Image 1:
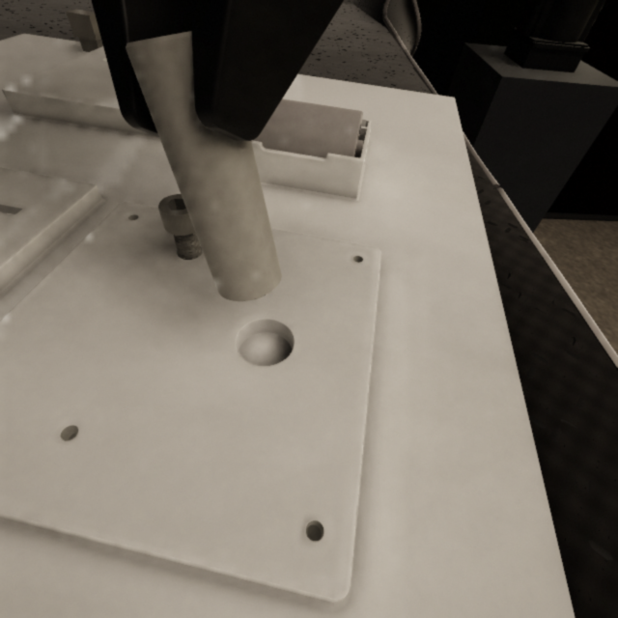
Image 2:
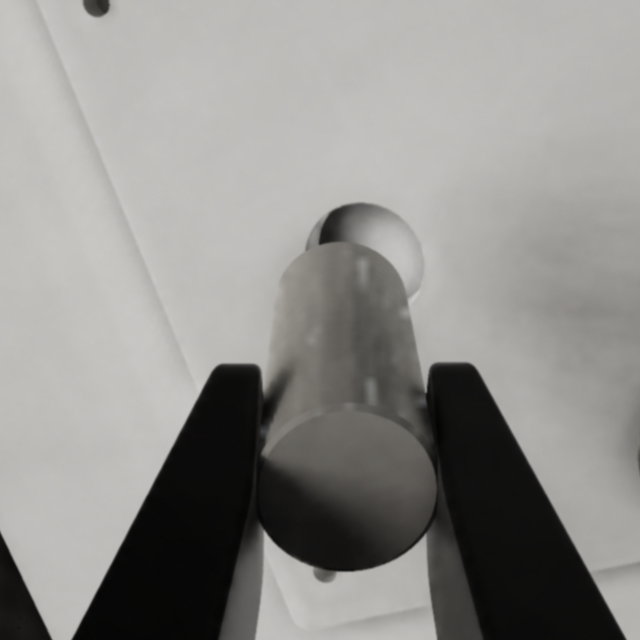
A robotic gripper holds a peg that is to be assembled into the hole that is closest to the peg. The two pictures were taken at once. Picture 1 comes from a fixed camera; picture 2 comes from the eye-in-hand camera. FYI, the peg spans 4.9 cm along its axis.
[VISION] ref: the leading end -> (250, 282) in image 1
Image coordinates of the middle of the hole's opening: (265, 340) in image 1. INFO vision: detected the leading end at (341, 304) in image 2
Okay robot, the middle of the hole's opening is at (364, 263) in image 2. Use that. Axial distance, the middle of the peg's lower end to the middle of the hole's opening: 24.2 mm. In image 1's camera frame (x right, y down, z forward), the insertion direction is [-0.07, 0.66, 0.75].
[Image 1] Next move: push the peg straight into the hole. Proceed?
No. Swing the peg's back end 11° right and 11° toward the camera, pivoting on its leading end. Shift the peg 3 mm right. Then guide it straight in.
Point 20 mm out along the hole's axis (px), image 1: (263, 294)
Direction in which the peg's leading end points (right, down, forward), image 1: [0.14, 0.76, 0.63]
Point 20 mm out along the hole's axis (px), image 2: (327, 305)
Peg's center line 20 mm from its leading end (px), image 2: (343, 364)
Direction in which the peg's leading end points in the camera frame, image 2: [-0.09, -0.37, 0.92]
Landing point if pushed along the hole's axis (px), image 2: (384, 253)
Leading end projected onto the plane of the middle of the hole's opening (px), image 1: (254, 340)
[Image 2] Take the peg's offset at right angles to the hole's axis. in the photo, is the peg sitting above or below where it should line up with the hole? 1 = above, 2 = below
1
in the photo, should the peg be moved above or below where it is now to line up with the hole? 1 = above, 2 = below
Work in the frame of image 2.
2
